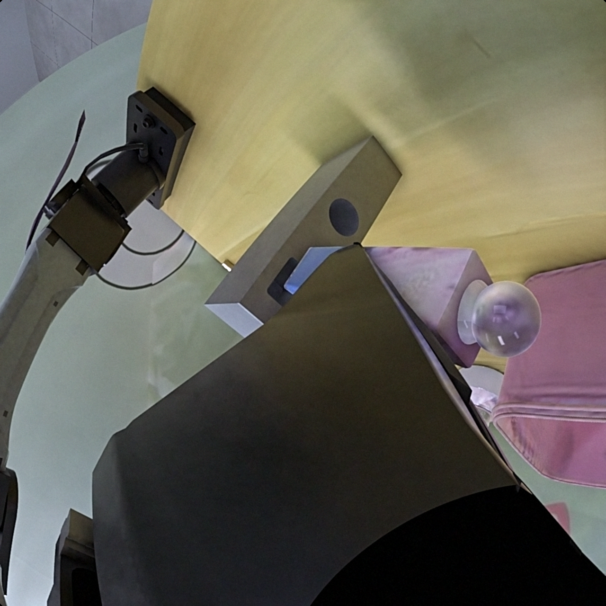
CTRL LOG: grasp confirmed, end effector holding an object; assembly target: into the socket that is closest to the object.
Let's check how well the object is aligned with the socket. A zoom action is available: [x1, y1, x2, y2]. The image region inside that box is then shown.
[190, 90, 510, 410]
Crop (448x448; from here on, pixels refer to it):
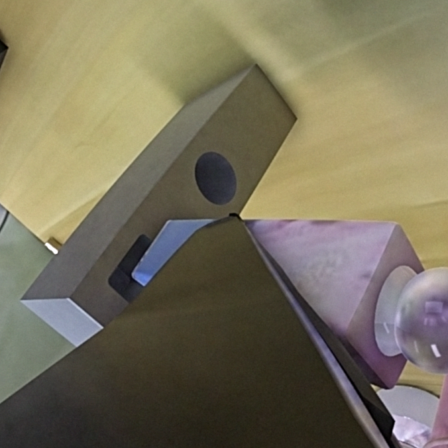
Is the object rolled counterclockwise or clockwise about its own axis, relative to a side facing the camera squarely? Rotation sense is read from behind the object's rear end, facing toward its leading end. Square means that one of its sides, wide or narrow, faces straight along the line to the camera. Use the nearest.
clockwise
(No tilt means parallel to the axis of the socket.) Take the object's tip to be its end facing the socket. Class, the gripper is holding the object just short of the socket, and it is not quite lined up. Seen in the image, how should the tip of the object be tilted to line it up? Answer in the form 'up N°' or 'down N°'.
down 8.6°
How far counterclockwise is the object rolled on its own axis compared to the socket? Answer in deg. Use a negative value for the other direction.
6.1
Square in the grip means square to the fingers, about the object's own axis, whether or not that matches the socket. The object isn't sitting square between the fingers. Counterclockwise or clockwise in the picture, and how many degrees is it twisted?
Counterclockwise, 5.8°
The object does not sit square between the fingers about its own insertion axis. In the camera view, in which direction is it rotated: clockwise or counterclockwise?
Counterclockwise
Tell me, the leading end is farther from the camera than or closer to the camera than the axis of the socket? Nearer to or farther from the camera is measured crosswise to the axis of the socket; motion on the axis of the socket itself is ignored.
farther
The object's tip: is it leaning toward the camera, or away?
away
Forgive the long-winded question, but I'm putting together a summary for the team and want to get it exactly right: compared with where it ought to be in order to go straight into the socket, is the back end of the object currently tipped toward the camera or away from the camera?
Toward
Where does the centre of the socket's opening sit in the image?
(147, 277)
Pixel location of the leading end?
(173, 266)
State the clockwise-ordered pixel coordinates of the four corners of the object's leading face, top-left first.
(168, 218), (213, 258), (179, 312), (129, 275)
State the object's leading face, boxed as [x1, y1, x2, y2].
[129, 218, 213, 312]
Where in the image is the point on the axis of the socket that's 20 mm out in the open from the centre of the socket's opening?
(188, 273)
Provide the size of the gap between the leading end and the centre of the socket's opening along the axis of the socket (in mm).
12.3 mm
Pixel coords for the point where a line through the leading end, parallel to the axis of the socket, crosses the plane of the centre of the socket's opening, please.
(149, 269)
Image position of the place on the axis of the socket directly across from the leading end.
(171, 275)
